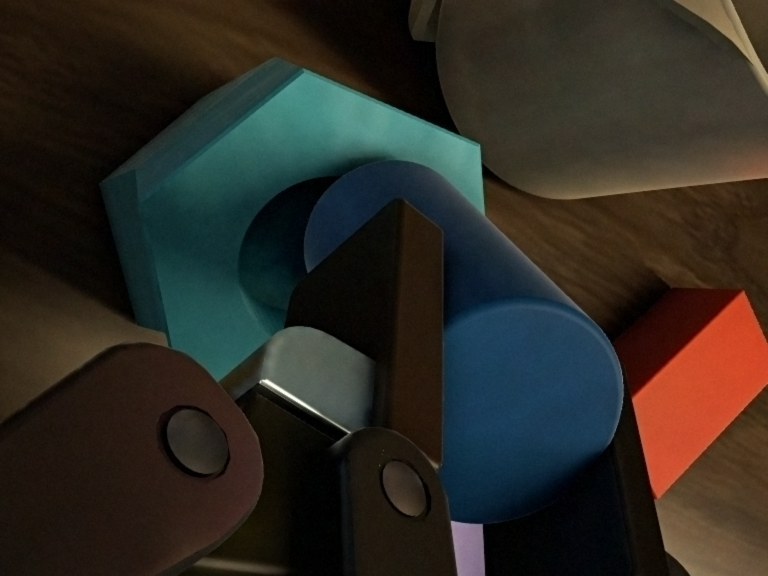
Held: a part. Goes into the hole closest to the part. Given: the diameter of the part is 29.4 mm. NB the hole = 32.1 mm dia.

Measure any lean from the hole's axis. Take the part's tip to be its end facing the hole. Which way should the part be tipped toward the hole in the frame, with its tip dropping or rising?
dropping

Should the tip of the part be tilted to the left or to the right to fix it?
The tip should be tilted to the left.

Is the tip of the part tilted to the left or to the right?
The tip is tilted to the right.

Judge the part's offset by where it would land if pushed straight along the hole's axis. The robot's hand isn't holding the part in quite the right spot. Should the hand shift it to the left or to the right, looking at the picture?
It should shift it to the left.

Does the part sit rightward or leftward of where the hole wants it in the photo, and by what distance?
Rightward, 9.5 mm

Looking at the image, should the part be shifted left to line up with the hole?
Yes

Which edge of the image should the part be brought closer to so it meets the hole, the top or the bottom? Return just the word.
bottom

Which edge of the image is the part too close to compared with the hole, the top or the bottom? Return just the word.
top
